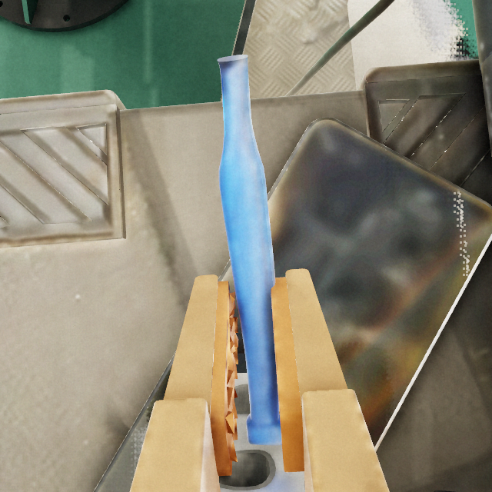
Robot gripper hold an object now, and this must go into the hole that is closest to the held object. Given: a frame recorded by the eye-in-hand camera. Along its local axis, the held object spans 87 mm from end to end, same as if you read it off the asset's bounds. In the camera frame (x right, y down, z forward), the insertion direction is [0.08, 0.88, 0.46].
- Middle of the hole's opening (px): [241, 469]
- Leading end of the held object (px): [266, 444]
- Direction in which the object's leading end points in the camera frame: [0.08, 0.84, 0.54]
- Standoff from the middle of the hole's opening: 5 mm
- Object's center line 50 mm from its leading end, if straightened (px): [250, 249]
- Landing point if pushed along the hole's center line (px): [268, 459]
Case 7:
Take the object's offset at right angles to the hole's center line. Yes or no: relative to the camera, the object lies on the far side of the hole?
Yes
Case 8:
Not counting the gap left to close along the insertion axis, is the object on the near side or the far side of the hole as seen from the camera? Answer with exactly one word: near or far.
far
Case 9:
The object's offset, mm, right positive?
6 mm
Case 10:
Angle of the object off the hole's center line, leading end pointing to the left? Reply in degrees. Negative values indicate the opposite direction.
-1
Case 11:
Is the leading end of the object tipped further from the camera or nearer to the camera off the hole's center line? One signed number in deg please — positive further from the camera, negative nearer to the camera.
5
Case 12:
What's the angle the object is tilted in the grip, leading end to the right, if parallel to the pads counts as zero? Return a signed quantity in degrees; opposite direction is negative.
0
